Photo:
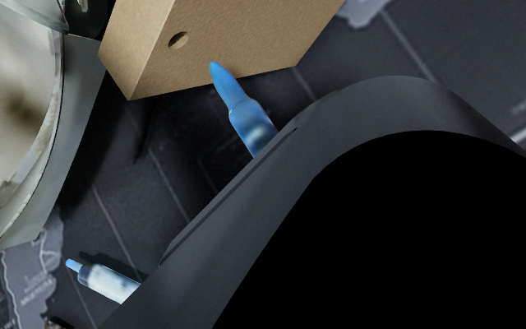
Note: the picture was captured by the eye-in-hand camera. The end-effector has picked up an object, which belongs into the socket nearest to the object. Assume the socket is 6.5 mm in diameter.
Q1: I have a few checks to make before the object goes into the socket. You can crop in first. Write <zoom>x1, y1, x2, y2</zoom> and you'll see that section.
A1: <zoom>80, 0, 310, 230</zoom>
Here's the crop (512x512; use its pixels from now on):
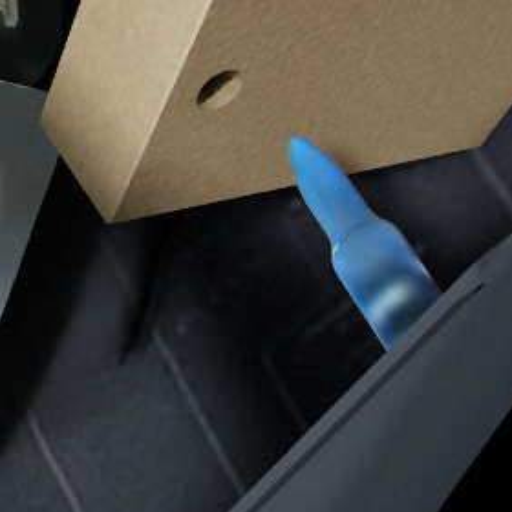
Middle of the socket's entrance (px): (220, 90)
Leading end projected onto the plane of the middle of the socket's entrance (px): (234, 62)
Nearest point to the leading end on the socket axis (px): (276, 166)
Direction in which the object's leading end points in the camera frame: [-0.57, -0.79, 0.23]
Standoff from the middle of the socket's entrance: 12 mm
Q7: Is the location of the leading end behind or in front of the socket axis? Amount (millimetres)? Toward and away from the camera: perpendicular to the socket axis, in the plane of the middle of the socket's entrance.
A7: In front, 3 mm
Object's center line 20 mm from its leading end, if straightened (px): (394, 276)
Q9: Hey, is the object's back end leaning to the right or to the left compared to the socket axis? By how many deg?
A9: 0 deg
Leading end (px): (292, 139)
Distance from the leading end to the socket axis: 4 mm
